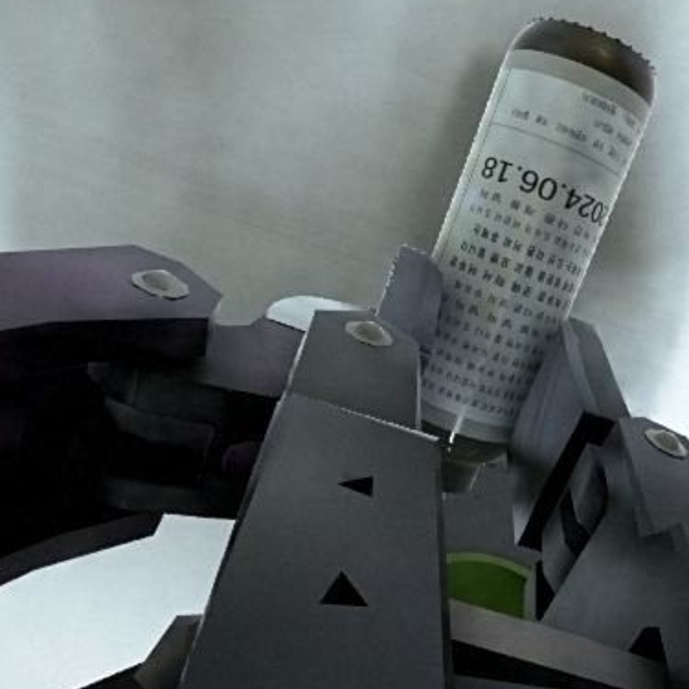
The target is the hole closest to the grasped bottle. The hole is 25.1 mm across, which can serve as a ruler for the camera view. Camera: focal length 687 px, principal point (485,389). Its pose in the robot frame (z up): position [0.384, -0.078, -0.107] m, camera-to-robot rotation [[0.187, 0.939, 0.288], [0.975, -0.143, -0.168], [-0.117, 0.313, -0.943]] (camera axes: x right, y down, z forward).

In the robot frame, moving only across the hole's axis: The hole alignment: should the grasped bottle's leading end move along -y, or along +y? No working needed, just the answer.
+y

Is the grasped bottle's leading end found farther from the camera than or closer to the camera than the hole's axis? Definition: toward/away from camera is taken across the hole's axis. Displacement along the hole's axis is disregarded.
Farther

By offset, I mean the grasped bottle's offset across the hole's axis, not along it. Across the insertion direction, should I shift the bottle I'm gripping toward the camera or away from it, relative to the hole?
I should shift it toward the camera.

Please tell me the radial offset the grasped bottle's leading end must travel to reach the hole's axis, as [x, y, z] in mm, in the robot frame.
[7.5, 15.6, 1.6]

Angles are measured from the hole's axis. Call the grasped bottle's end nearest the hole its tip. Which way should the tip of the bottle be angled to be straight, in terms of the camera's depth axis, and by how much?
Away from the camera, 8°

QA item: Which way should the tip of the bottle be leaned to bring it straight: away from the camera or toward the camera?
The tip should be leaned 8° away from the camera.

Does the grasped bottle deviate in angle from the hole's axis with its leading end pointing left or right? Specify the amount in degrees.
Left, 6 degrees

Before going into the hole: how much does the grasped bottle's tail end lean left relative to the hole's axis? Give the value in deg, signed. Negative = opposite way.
-6

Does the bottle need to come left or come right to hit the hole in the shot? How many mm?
Right, 17 mm

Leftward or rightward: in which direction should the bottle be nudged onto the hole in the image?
Rightward

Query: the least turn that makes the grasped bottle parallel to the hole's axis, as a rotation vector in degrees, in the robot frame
[4, 7, 6]

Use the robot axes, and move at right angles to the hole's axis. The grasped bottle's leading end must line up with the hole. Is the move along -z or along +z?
+z
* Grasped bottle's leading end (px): (428,470)
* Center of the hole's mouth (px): (491,604)
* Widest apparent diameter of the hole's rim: 142 px
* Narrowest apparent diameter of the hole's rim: 86 px
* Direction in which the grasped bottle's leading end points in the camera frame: [-0.36, 0.91, 0.20]
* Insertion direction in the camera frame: [-0.26, 0.91, 0.33]
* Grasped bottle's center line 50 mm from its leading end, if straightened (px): (505,176)
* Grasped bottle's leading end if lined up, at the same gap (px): (524,503)
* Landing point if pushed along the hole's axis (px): (401,571)
